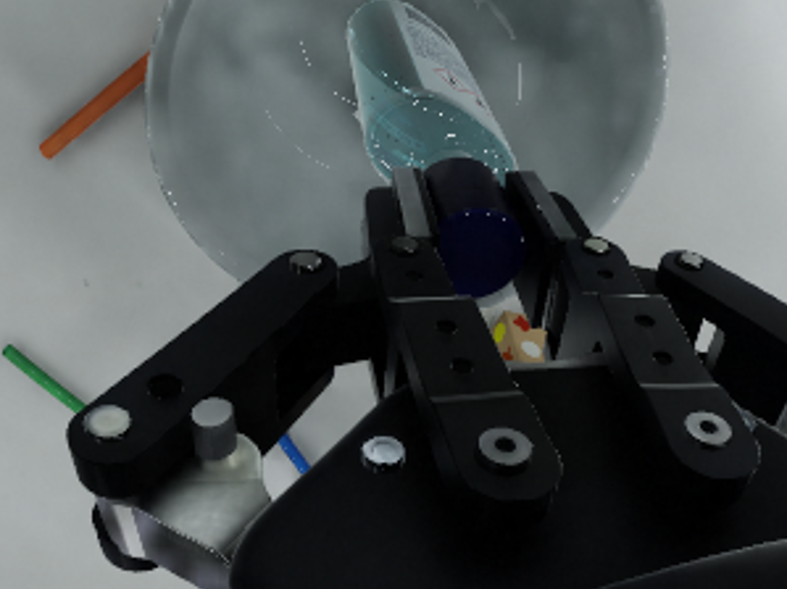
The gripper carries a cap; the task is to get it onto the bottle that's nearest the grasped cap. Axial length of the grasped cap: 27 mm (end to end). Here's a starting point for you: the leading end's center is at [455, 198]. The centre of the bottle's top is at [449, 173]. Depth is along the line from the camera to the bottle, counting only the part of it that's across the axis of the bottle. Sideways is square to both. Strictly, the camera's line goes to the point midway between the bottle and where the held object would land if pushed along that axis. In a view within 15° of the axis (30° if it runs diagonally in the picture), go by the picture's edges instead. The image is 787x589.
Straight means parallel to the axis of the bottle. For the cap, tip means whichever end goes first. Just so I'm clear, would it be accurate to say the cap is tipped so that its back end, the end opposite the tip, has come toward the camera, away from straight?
Yes

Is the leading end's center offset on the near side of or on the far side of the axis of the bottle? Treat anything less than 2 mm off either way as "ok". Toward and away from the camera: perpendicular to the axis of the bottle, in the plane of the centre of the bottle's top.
ok

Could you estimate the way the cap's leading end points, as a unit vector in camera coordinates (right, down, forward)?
[0.02, -0.42, 0.91]

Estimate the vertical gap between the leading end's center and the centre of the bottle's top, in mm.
11.0

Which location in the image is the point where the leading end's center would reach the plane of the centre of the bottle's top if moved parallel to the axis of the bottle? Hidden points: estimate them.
[447, 175]
